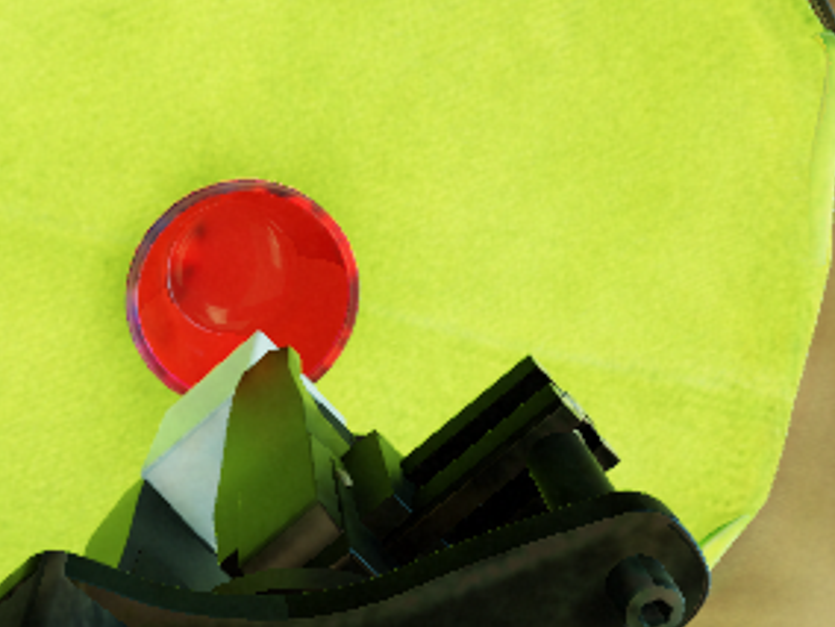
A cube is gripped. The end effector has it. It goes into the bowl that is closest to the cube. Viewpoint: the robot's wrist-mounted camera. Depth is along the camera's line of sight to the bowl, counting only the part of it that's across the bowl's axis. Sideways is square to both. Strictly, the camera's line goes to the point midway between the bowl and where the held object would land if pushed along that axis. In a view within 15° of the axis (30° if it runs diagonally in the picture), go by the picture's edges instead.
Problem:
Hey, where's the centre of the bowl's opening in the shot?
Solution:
[245, 297]
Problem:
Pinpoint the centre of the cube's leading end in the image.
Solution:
[255, 414]
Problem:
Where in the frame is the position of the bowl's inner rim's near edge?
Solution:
[206, 199]
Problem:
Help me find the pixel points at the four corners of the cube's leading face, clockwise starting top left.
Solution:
[164, 411], [260, 327], [347, 418], [250, 499]
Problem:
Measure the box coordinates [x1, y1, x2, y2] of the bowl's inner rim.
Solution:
[137, 192, 348, 399]
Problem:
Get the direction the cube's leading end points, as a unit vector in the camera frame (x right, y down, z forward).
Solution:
[0.06, -0.15, 0.99]
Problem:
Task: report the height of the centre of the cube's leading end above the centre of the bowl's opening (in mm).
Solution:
16 mm
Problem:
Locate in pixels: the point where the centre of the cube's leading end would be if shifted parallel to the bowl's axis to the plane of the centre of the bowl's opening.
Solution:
[243, 383]
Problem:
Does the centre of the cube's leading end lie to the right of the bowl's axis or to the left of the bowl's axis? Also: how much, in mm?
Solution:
Left, 7 mm
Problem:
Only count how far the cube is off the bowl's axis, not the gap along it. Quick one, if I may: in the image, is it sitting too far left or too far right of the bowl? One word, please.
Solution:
left
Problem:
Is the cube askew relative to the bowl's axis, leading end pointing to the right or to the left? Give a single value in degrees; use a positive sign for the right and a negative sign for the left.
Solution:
13
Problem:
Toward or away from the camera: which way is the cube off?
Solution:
Away from the camera
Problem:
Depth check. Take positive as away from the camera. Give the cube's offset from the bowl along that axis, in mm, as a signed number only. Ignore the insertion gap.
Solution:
+16
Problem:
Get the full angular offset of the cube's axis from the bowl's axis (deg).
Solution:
13°
